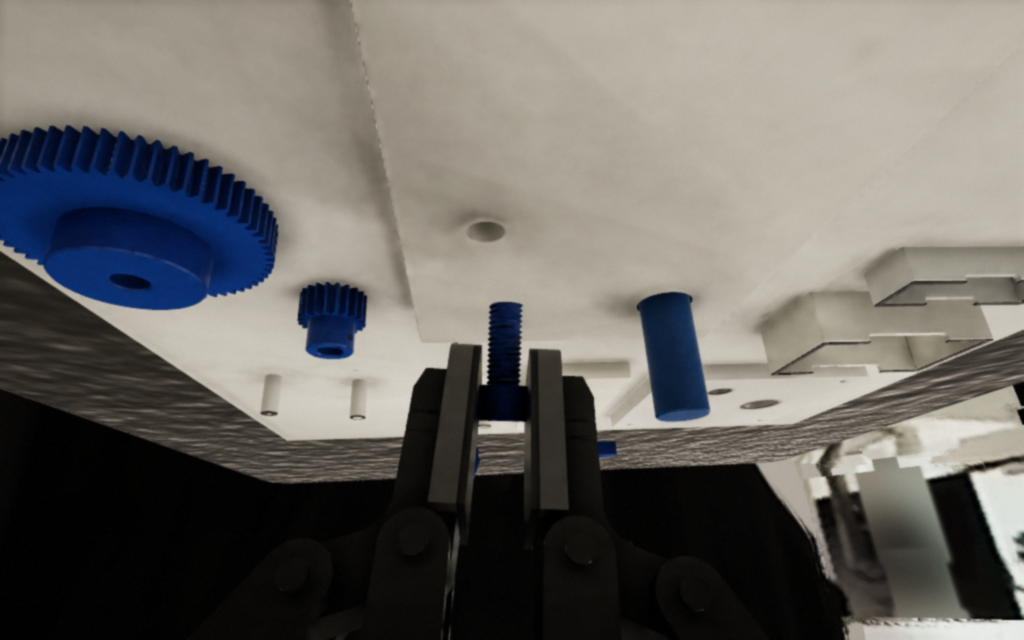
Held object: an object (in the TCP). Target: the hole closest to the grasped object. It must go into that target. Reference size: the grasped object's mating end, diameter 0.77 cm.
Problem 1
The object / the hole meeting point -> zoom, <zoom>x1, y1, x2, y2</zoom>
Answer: <zoom>350, 160, 630, 440</zoom>
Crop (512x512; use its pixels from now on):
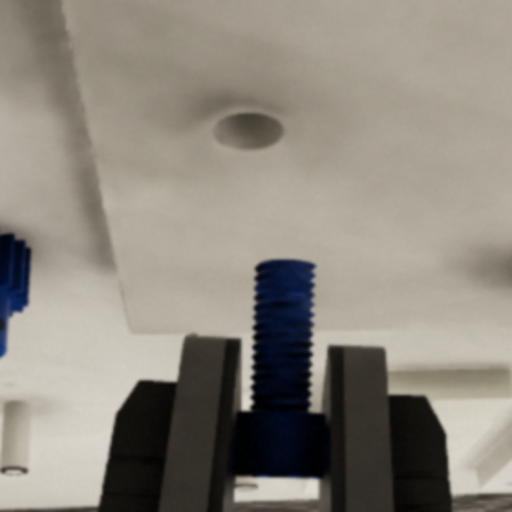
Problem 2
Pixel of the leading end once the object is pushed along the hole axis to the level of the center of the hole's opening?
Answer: [279, 148]
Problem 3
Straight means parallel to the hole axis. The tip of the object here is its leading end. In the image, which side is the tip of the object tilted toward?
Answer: Right
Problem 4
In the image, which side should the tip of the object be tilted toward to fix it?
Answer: Left
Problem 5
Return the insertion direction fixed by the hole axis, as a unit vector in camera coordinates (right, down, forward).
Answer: [-0.05, -0.92, 0.39]
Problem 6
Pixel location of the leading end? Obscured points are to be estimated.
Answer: [285, 265]
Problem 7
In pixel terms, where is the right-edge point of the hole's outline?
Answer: [282, 132]
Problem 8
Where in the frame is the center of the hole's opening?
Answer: [247, 133]
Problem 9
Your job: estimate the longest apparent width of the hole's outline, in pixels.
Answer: 70 px
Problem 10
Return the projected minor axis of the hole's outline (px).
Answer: 37 px
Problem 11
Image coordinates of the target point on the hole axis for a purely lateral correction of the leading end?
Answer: [251, 252]
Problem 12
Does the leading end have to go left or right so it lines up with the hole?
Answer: left
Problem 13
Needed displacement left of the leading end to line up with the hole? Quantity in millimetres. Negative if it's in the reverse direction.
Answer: 4.1
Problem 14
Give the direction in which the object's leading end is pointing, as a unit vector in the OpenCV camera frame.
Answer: [0.03, -0.98, 0.17]
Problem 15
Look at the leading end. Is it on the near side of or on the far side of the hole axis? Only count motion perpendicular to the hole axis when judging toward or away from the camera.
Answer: far side
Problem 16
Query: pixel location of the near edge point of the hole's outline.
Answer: [246, 114]
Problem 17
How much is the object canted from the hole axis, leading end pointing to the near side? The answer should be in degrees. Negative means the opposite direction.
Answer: 13
